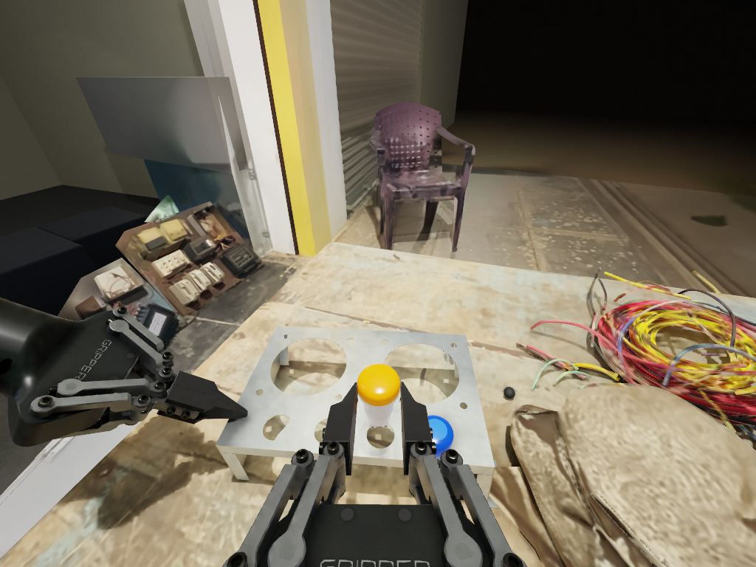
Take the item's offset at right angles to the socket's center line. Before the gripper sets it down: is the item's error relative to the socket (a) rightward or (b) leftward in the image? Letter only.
b

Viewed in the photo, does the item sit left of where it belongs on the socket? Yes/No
Yes

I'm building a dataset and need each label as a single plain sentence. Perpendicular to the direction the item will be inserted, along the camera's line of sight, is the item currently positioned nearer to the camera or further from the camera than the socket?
It is positioned nearer to the camera.

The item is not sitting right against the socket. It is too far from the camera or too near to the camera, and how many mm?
Too near to the camera, by 3 mm.

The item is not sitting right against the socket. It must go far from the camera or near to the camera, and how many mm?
Far from the camera, by 3 mm.

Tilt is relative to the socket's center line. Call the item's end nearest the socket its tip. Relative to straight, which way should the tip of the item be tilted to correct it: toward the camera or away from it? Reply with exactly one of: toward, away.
toward

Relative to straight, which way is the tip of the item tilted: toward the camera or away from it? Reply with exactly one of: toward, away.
away

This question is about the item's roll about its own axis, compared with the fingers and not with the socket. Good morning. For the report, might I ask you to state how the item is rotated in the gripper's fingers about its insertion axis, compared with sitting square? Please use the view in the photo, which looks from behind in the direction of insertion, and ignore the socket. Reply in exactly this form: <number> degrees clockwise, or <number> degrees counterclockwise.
5.0 degrees counterclockwise

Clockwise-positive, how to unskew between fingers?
+5.0°

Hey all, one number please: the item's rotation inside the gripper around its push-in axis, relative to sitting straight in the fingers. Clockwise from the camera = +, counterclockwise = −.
-5.0°
